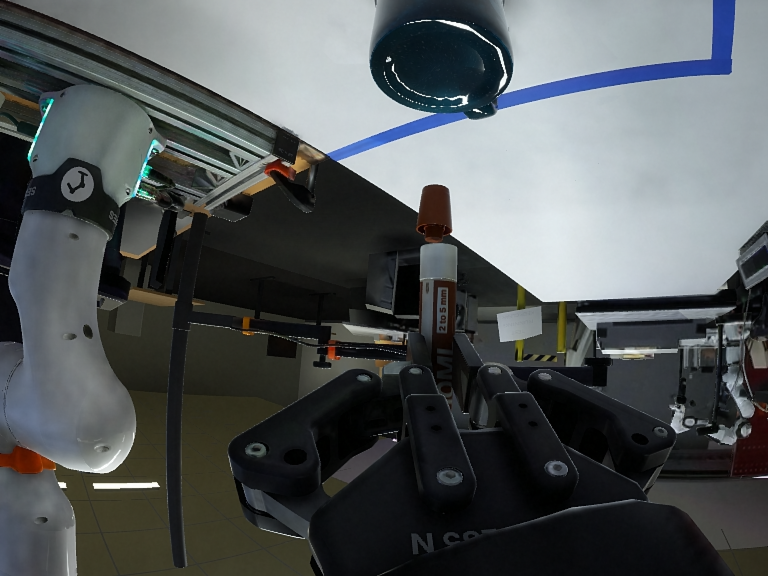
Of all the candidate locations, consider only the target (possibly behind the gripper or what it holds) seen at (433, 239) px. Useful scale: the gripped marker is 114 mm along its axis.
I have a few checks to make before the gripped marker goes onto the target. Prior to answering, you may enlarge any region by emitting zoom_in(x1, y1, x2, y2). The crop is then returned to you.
zoom_in(380, 200, 500, 320)
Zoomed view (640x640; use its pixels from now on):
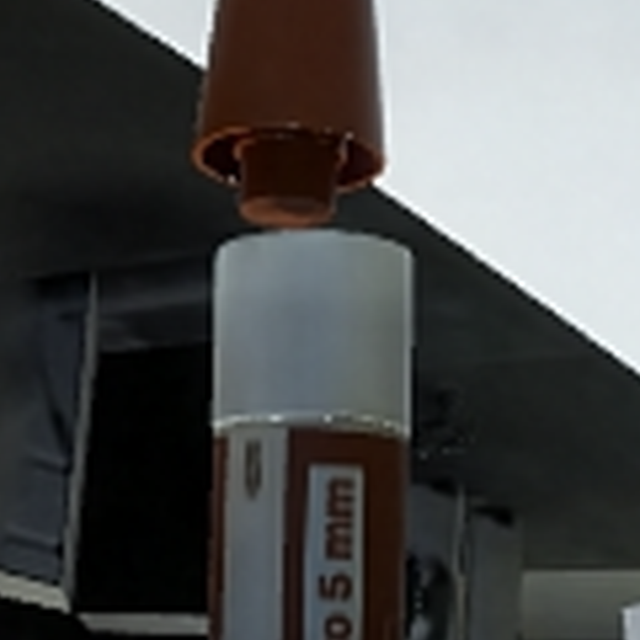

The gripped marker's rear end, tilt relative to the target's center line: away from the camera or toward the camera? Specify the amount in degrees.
Away, 4 degrees

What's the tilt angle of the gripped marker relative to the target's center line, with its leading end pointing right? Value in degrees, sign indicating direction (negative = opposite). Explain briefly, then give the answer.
Leading end at x=313, y=253
30 mm back along its center line: x=307, y=583
If it were straight, that would be at x=297, y=580
The difference has a component of 11.0 px right
At about 11.3 px/mm, that's 11.0 / 11.3 = 1.0 mm
Its rear end leans asin(1.0 / 30) = 2° that way, so its leading end points left
Final answer: -2

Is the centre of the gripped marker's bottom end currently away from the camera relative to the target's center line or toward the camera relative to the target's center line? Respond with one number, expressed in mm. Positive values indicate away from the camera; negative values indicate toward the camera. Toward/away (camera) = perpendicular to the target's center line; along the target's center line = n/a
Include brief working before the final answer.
Leading end at x=313, y=253, target at x=287, y=212
Gap along the axis ≈ 5.9 mm
Pushed straight on, it lands at x=316, y=193
Its miss has a component of 20.8 px toward the camera
Scale that way ≈ 3.53 px/mm
Offset = 20.8 / 3.53 = 5.9 mm
Final answer: -5.9
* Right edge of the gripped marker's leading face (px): x=411, y=255
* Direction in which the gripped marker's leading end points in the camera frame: [0.04, -0.99, 0.13]
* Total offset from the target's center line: 6.4 mm
